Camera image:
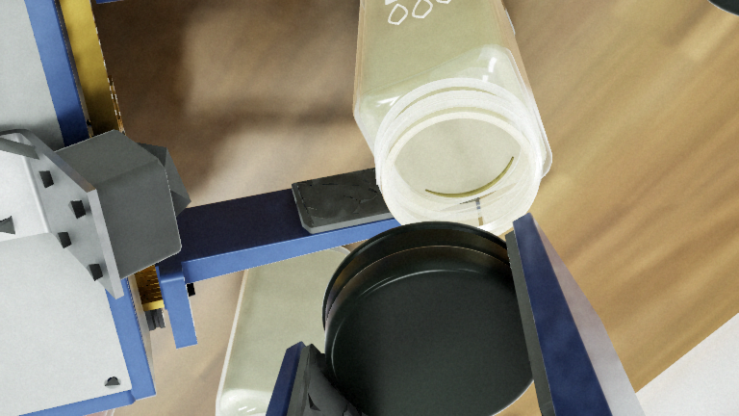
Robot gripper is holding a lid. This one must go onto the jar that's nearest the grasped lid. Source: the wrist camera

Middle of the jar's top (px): (460, 182)
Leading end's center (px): (430, 310)
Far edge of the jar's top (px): (465, 246)
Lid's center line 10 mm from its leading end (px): (435, 345)
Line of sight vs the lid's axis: 39°
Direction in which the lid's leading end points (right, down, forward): [-0.02, -0.53, 0.85]
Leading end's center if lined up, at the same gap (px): (474, 287)
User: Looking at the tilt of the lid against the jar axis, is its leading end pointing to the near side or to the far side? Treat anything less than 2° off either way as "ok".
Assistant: ok
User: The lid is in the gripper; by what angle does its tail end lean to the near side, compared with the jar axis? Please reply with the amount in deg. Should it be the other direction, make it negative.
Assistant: 1
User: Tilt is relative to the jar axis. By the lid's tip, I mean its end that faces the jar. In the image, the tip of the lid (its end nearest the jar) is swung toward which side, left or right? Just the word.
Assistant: left
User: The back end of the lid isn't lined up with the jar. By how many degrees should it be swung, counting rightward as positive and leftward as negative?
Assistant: -2°
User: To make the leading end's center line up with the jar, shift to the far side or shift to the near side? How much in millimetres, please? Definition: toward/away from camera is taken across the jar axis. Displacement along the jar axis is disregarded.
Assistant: Near side, 4.7 mm
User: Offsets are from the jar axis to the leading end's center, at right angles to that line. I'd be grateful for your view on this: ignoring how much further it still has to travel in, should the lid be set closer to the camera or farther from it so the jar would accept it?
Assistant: closer
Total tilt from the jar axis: 3°
